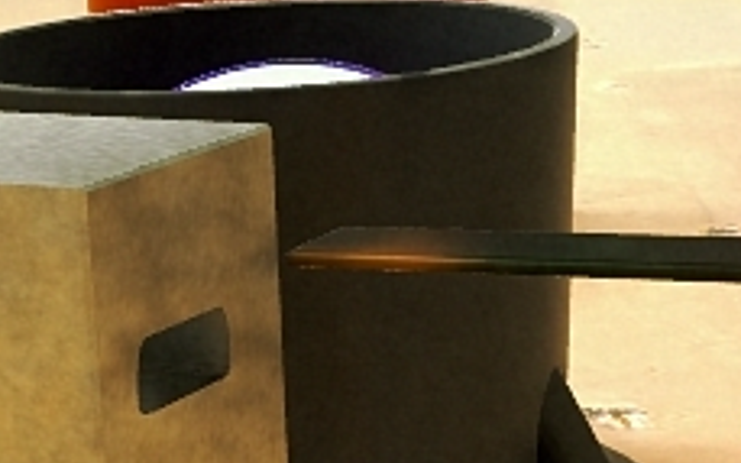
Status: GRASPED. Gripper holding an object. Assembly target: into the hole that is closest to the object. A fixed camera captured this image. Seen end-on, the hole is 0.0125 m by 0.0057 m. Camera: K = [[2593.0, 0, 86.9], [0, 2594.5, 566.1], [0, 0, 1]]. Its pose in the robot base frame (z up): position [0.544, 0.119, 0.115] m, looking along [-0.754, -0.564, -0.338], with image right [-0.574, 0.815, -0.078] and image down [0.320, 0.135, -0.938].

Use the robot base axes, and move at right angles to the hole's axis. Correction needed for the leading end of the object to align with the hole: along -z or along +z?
-z
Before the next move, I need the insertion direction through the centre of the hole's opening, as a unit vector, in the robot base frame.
[0.00, -1.00, 0.00]
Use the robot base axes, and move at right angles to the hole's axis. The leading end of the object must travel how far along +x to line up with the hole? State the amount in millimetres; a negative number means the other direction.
-1.7
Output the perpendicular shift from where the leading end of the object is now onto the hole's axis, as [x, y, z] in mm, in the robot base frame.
[-1.7, 0.0, -9.7]
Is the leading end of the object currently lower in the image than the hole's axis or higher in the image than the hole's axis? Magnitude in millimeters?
Higher, 8.8 mm
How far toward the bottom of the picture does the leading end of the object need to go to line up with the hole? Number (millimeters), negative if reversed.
8.8
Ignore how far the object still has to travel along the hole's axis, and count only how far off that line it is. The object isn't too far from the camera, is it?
No, it isn't.
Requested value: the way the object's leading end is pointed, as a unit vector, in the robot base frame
[0.02, -1.00, -0.05]
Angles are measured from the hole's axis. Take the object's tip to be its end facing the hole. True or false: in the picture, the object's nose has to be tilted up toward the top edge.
True
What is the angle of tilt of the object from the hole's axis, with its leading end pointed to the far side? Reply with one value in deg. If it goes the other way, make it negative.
-1
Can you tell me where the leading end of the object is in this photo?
[310, 245]
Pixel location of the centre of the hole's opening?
[184, 359]
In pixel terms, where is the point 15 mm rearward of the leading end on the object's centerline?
[510, 249]
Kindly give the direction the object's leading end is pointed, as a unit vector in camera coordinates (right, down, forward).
[-0.82, -0.08, 0.56]
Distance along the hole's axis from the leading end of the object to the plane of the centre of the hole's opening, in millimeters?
12.2 mm
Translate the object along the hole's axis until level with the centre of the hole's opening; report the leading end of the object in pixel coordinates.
[162, 234]
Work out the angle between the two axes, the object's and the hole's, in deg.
3°
